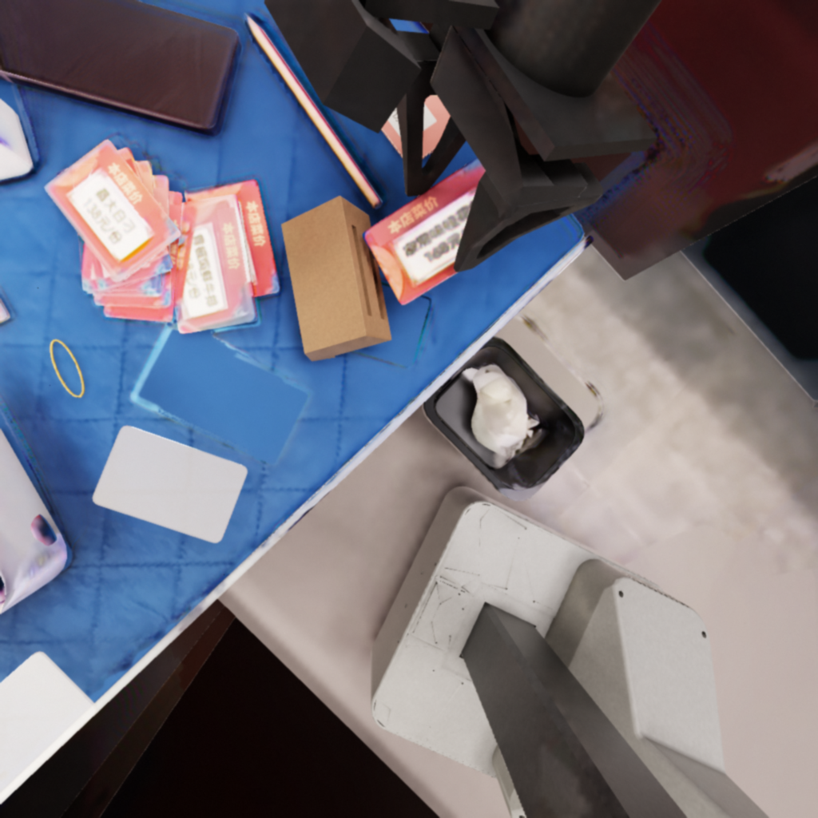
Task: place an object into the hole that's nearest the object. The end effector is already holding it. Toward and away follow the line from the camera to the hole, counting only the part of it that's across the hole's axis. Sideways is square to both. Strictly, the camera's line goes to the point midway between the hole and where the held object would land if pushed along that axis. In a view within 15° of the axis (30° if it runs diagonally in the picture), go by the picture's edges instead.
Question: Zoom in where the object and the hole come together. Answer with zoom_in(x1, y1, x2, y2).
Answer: zoom_in(320, 160, 500, 340)
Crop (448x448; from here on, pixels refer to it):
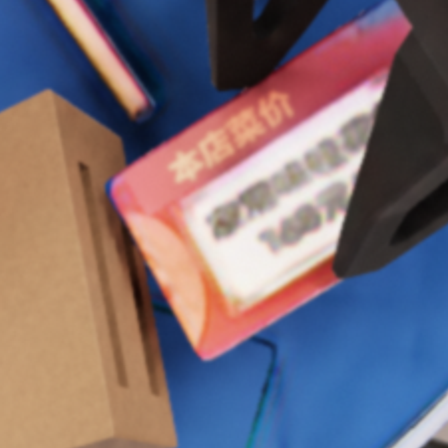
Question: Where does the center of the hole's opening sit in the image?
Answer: (103, 275)
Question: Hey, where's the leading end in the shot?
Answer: (151, 273)
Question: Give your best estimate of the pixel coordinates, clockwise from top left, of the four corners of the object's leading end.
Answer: (101, 186), (104, 189), (202, 363), (200, 361)
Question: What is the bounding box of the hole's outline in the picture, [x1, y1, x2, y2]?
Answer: [77, 160, 129, 388]
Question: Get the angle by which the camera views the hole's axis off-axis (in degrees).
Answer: 63
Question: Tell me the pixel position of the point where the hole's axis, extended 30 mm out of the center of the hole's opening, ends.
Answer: (205, 237)
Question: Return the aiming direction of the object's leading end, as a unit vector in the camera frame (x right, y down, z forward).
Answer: [-0.86, 0.49, 0.15]
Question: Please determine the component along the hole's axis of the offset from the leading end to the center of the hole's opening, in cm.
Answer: 1.18
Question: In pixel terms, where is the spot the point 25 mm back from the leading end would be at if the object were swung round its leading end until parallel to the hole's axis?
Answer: (238, 241)
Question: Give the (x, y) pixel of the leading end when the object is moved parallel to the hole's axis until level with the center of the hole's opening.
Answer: (113, 288)
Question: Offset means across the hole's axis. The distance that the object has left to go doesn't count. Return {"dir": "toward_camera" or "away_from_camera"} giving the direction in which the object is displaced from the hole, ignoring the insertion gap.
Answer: {"dir": "away_from_camera"}
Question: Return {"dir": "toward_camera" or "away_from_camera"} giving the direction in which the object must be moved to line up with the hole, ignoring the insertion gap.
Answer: {"dir": "toward_camera"}
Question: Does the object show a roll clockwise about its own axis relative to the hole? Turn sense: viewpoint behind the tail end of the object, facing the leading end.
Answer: yes
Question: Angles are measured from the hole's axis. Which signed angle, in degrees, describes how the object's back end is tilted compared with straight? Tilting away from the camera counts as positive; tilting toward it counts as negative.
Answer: +22°
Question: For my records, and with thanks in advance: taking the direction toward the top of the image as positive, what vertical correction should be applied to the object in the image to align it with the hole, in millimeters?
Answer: +3.7 mm
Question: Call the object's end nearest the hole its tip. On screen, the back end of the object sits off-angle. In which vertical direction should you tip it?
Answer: Down
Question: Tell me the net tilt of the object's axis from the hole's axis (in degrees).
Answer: 25
